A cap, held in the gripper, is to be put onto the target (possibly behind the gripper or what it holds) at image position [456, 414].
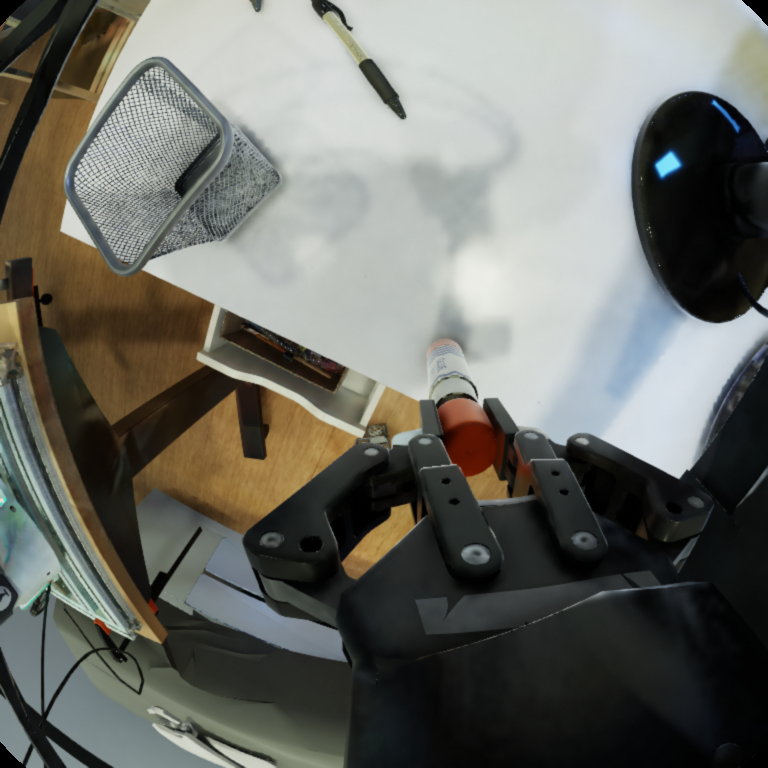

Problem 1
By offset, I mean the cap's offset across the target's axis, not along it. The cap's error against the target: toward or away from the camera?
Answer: Away
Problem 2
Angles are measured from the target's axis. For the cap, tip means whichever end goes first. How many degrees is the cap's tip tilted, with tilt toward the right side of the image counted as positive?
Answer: -4°
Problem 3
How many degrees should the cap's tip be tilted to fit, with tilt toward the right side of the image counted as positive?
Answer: 4°
